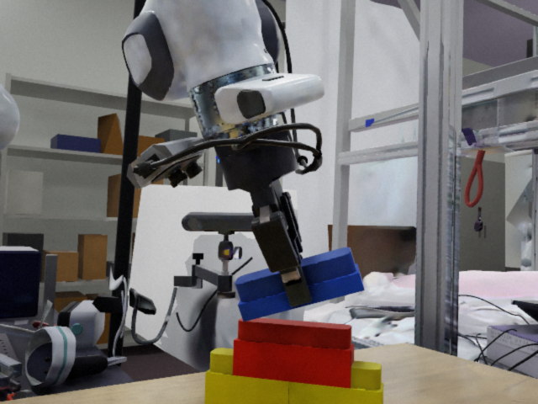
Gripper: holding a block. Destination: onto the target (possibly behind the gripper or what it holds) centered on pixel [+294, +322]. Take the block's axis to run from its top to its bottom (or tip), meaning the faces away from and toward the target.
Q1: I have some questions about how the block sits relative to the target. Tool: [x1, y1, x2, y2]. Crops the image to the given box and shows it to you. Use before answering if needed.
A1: [200, 154, 450, 404]
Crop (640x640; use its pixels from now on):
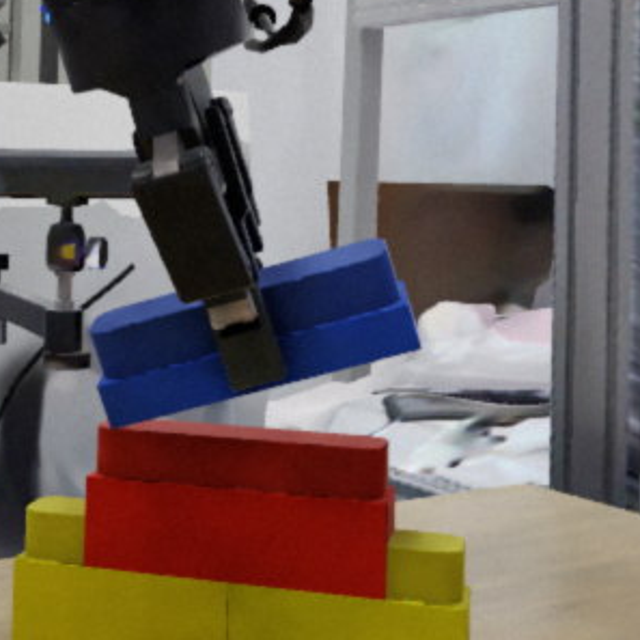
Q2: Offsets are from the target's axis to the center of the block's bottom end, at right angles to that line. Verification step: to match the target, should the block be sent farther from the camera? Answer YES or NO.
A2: YES
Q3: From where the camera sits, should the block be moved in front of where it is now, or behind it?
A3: behind
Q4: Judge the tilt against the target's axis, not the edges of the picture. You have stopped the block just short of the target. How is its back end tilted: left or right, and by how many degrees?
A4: Left, 18°
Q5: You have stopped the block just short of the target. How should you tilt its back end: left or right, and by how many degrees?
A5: Right, 18°
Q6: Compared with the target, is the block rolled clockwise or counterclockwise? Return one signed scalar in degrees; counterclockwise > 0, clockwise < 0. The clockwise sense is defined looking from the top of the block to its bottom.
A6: +8
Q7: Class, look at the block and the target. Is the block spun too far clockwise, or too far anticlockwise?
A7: anticlockwise
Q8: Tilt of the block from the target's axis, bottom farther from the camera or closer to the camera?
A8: farther
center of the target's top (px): [240, 432]
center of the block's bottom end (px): [264, 375]
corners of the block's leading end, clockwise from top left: [122, 399], [415, 321], [422, 349], [110, 430]
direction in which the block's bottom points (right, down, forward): [0.30, 0.94, 0.14]
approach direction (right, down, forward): [-0.02, 1.00, -0.05]
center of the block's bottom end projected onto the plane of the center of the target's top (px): [263, 444]
